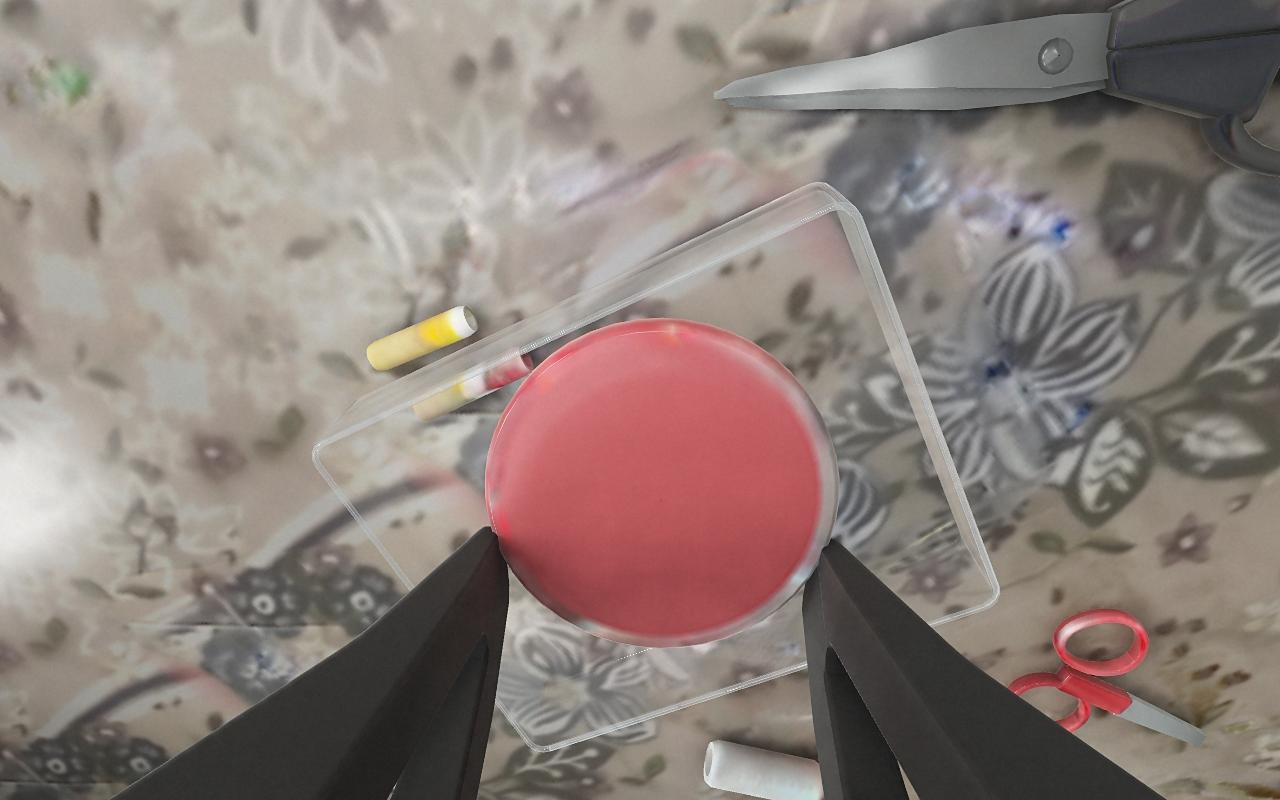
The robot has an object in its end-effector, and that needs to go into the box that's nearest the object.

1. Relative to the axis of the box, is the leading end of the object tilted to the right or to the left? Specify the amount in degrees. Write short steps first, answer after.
Leading end at [660, 483]
10 mm back along its center line: [660, 515]
If it were straight, that would be at [659, 524]
The difference has a component of 0.1 px to the right
At about 7.84 px/mm, that's 0.1 / 7.84 = 0.0 mm
Its back end leans asin(0.0 / 10) = 0° that way
Answer: 0°
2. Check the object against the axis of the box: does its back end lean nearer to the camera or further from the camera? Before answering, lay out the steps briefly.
If it were straight, the object would be seen about 31° from end-on
It's seen about 24° from end-on
Its back end leans 31 - 24 = 7° nearer to the camera, so its leading end points further from the camera
Answer: nearer
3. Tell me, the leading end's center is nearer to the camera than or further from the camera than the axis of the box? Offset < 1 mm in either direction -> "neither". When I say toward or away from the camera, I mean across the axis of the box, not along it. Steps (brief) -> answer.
Leading end at [660, 483], box at [663, 528]
Gap along the axis ≈ 26.2 mm
Pushed straight in, it lands at [663, 403]
Its miss has a component of 124.9 px nearer to the camera
Scale that way ≈ 4.85 px/mm
Offset = 124.9 / 4.85 = 25.8 mm
Answer: nearer
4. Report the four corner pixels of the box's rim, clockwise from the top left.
[309, 452], [849, 201], [999, 601], [536, 752]
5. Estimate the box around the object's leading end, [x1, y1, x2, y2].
[492, 316, 832, 629]
